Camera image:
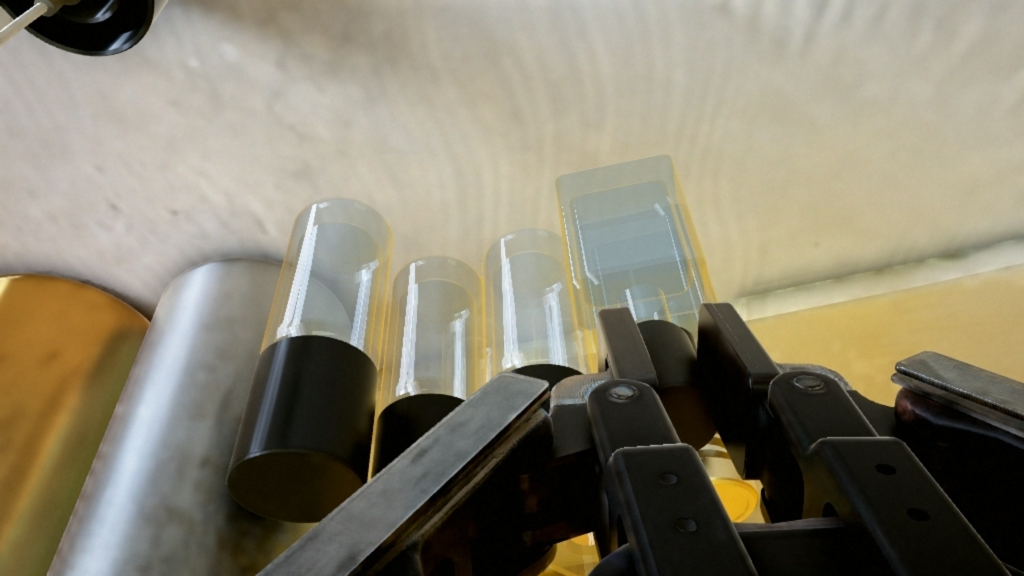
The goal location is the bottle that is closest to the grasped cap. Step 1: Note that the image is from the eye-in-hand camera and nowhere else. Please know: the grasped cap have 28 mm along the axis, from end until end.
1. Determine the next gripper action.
Swing the grasped cap's tail end 4° left and 17° farther from the camera, pivoting on its leading end. Move the grasped cap 2.4 mm farther from the camera. Then guide it straight on.

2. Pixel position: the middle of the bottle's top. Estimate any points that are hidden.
(648, 333)

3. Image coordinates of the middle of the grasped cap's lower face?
(652, 354)

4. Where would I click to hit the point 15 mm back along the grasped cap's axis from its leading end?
(664, 389)

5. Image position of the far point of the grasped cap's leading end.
(660, 385)

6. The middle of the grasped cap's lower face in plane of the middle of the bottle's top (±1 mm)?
No

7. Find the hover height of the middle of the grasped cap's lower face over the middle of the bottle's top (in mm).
8.8

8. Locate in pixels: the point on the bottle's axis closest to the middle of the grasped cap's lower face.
(654, 360)

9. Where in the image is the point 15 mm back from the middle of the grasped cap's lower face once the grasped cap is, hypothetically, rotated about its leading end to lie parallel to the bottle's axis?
(663, 404)

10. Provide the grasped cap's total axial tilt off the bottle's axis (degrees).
18
